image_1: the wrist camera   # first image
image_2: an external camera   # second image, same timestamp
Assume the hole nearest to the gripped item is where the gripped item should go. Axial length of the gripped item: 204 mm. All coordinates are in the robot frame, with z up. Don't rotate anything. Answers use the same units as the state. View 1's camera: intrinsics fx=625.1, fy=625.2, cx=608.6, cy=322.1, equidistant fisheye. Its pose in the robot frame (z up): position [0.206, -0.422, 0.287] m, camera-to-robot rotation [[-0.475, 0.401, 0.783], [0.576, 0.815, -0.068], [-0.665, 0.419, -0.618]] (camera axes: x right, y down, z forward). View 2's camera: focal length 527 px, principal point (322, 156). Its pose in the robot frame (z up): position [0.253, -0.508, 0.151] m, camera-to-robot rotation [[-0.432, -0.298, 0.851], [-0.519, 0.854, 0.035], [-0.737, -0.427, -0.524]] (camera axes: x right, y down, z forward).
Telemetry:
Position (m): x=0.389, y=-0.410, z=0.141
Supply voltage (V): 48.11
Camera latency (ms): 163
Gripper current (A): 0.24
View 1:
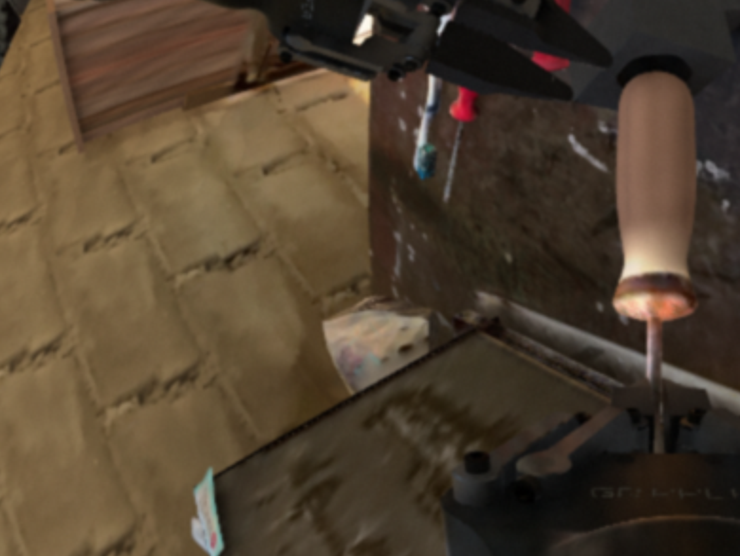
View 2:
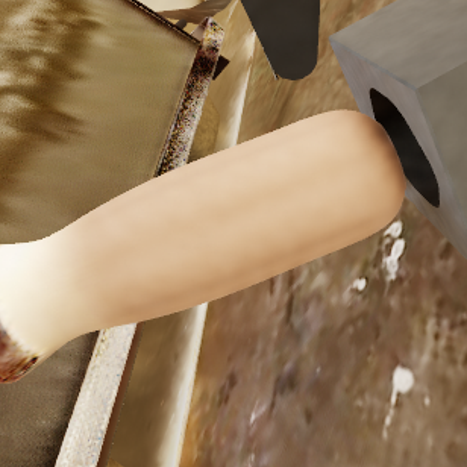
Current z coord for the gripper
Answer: 0.141
